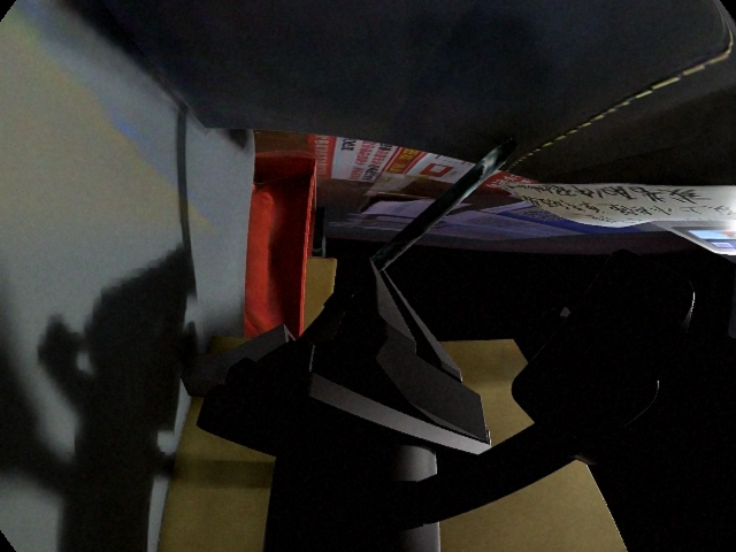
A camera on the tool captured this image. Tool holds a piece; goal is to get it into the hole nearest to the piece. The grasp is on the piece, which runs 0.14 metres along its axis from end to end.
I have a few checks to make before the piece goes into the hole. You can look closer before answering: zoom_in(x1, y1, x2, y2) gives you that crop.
zoom_in(230, 290, 350, 410)
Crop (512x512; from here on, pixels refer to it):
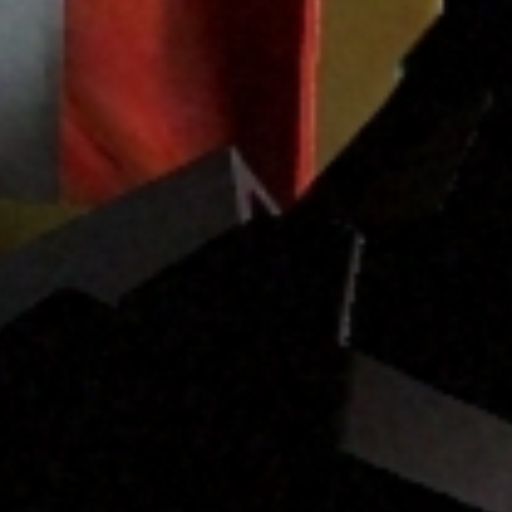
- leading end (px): (411, 81)
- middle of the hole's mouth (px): (267, 225)
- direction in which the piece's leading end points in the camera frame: [-0.71, 0.62, 0.32]
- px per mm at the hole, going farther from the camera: 1.8
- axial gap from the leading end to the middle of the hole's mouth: 26 mm
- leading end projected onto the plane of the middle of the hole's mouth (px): (250, 161)
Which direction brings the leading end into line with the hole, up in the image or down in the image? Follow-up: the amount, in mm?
9 mm down
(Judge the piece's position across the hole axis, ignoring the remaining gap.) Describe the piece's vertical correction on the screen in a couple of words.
Move it down
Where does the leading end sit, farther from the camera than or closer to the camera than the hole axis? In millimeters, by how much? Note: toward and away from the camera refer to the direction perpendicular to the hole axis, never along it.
Hard to tell from this view: somewhere between 1 mm farther and 13 mm farther. I'd look again from closer, or from another side.
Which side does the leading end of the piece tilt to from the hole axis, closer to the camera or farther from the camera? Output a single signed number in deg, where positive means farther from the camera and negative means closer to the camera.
24
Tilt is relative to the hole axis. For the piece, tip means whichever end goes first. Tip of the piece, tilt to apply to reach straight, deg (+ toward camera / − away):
24°
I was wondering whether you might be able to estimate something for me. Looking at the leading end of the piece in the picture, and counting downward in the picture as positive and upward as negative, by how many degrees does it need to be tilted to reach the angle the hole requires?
-12°
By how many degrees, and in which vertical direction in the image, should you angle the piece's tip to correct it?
12° up
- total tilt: 27°
